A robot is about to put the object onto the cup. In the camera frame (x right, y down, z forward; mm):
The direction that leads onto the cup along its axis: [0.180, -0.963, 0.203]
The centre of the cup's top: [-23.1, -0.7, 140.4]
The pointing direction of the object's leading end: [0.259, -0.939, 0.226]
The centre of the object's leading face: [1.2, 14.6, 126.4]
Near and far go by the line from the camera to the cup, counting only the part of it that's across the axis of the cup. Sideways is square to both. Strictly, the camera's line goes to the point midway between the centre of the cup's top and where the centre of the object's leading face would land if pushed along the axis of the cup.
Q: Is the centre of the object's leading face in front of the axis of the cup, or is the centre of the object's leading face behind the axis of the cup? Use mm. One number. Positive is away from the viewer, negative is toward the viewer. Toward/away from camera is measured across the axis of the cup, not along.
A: -13.5

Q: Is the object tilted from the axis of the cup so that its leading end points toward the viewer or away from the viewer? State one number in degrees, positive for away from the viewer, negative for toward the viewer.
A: 1.0

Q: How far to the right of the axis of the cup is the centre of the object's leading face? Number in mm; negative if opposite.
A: 25.9

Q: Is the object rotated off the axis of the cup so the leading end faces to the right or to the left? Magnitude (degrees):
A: 4.8° right
